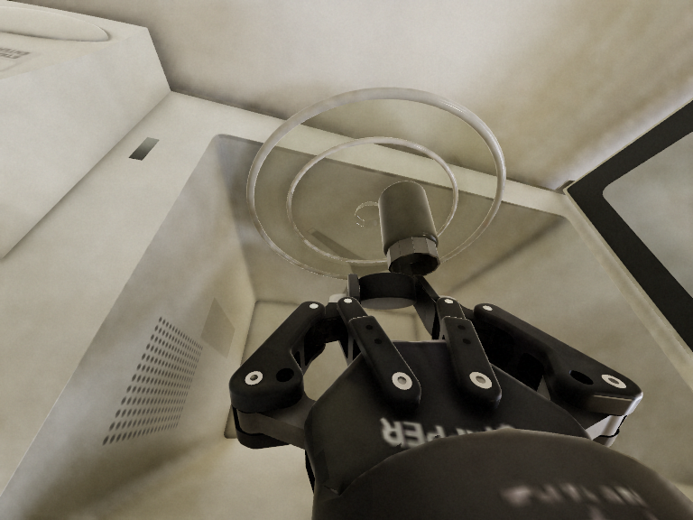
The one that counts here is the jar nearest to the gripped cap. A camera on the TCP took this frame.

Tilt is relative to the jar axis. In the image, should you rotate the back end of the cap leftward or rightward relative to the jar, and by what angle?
Rightward, 2.9°

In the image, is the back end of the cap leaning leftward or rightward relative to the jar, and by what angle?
Leftward, 2.9°

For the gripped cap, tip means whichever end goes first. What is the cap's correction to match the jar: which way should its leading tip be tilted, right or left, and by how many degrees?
Left, 2.9 degrees

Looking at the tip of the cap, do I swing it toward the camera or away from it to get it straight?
Away

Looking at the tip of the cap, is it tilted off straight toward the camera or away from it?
Toward

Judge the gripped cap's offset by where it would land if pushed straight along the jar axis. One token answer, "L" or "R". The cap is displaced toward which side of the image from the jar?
L

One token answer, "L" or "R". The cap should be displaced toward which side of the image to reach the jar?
R
